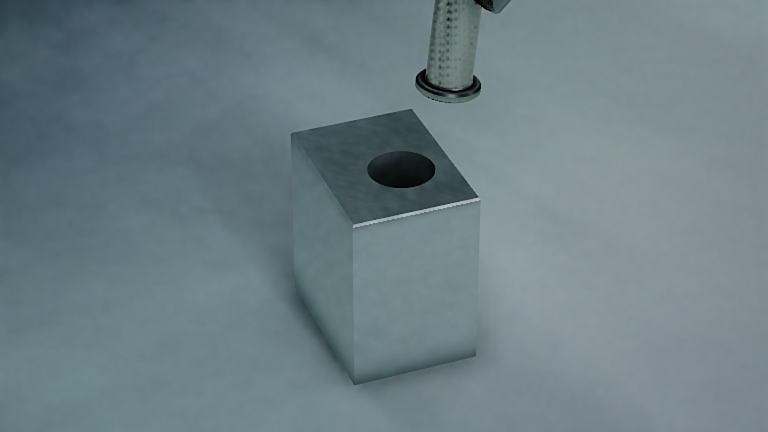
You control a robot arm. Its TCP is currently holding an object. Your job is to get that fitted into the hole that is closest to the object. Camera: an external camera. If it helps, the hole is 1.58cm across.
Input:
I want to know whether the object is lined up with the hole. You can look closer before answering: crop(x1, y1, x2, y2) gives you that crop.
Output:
crop(310, 0, 630, 320)
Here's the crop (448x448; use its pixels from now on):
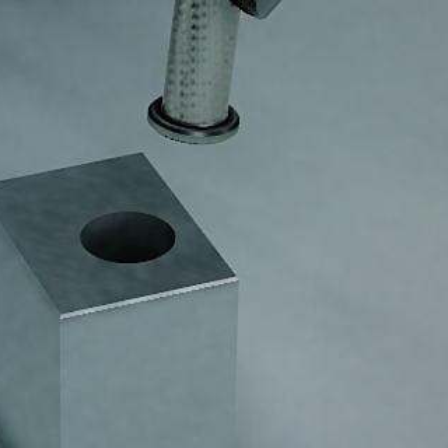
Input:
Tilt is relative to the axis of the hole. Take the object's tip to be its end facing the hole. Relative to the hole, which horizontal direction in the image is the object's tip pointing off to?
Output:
Left
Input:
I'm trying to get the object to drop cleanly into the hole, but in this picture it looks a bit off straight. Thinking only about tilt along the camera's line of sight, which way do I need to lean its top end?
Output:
Toward the camera
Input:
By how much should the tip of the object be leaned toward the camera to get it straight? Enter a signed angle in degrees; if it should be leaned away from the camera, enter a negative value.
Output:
-4°
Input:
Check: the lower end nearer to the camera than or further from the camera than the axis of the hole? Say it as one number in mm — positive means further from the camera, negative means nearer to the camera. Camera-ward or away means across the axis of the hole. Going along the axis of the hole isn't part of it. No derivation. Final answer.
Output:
2
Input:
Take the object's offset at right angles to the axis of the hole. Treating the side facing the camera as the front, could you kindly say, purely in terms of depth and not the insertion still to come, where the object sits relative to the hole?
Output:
Behind it
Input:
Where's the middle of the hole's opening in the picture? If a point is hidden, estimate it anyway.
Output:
(127, 237)
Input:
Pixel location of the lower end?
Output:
(192, 123)
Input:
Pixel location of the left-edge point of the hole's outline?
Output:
(80, 236)
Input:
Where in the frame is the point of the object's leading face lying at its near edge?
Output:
(193, 145)
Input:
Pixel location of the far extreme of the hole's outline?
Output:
(128, 211)
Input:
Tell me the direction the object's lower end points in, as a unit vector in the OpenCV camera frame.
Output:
[-0.10, 0.86, 0.50]
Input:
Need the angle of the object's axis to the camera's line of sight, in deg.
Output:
63 deg
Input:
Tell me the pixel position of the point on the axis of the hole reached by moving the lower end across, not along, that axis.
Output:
(128, 129)
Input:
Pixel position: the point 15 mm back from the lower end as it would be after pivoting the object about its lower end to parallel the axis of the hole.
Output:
(194, 43)
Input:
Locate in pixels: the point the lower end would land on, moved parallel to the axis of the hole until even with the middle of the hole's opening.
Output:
(190, 231)
